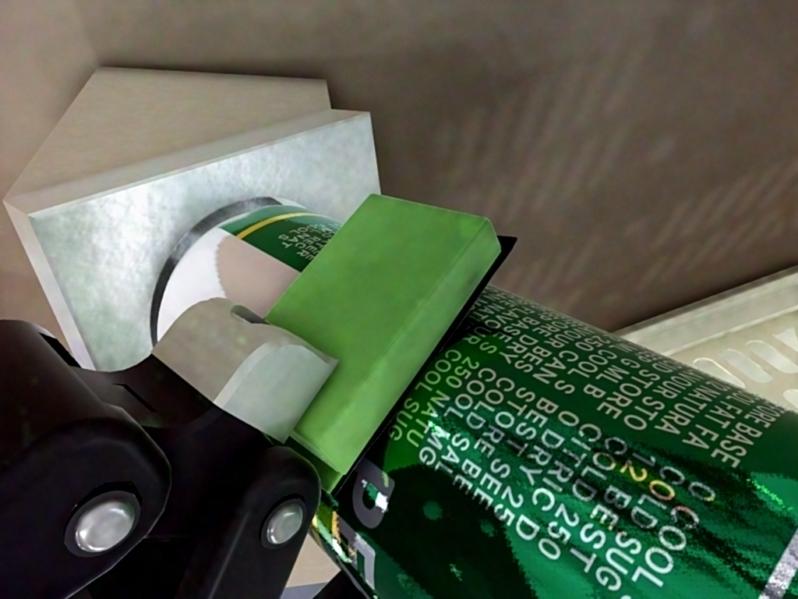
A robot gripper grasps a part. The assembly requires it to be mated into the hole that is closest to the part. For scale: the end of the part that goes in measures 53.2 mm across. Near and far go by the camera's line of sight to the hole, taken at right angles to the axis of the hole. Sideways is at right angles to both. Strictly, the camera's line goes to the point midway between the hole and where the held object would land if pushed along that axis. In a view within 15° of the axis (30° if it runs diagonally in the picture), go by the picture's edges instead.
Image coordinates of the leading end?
[257, 305]

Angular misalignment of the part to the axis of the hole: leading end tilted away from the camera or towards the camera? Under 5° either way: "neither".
neither

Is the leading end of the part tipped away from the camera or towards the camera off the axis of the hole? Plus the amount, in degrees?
away, 0.2°

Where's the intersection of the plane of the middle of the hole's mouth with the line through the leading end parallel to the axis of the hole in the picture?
[249, 301]

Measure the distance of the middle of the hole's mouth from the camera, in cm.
15.0 cm

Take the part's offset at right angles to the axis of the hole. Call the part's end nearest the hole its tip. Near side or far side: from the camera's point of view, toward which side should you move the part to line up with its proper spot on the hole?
Far side

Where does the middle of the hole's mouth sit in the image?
[260, 307]

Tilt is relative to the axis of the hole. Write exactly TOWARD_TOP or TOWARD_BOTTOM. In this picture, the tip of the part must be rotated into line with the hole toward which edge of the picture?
TOWARD_BOTTOM

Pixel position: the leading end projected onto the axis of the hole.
[268, 311]

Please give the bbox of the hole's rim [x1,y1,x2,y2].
[149, 196, 344, 410]

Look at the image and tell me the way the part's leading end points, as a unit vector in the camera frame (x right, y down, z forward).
[-0.66, -0.33, 0.67]

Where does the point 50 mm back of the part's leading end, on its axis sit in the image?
[391, 397]
